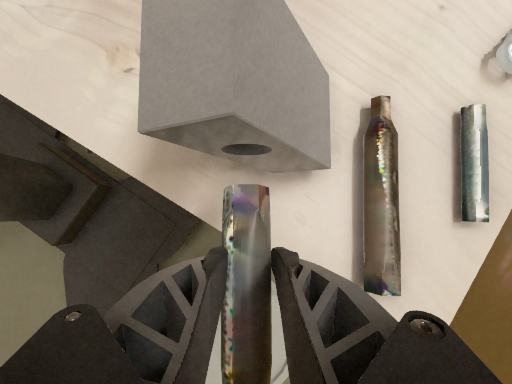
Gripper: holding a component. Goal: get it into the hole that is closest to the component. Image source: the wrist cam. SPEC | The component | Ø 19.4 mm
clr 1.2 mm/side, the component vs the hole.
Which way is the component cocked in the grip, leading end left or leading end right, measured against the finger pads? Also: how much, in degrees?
1° left
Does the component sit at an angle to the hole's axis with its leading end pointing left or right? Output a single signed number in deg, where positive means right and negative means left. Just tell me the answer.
0
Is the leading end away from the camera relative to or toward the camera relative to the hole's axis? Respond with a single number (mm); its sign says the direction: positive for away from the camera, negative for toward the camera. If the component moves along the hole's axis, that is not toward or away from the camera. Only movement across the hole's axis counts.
-5.6
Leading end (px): (246, 187)
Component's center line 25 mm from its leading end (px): (246, 250)
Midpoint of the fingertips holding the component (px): (247, 266)
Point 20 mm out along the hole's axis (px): (246, 196)
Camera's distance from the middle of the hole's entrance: 12.2 cm
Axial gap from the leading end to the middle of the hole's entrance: 16.5 mm
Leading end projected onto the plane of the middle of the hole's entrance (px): (246, 146)
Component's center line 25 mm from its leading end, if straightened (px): (246, 250)
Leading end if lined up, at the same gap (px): (246, 188)
